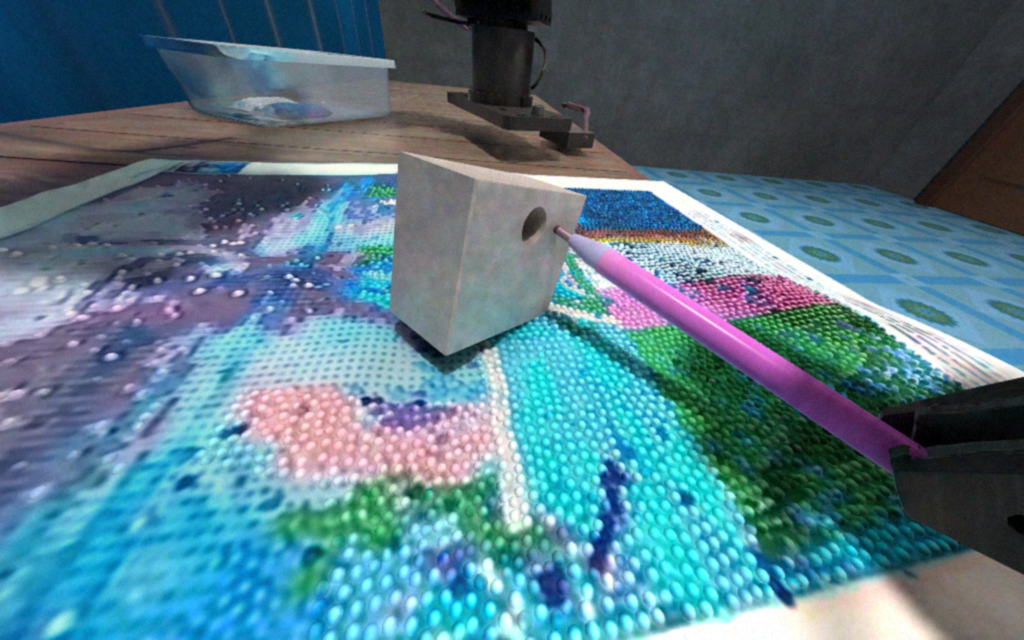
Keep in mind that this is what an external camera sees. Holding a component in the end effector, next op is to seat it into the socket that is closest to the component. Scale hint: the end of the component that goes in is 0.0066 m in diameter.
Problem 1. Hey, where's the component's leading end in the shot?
(555, 228)

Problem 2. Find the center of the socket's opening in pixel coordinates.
(534, 227)

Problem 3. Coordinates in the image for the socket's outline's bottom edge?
(526, 245)

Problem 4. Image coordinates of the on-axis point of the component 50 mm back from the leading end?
(722, 339)

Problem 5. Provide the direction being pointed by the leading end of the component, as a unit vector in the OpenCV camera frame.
[-0.72, -0.61, 0.34]

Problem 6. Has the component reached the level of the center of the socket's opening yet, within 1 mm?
yes

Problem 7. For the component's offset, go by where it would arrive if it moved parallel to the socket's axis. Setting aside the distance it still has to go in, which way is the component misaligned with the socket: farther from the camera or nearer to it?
Farther

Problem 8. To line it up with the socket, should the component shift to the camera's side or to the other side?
the camera's side

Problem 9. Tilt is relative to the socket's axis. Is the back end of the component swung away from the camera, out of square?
Yes

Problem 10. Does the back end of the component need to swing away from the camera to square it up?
No

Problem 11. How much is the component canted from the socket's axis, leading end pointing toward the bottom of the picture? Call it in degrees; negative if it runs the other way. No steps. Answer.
-10

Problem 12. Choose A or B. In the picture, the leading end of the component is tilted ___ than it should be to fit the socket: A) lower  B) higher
B
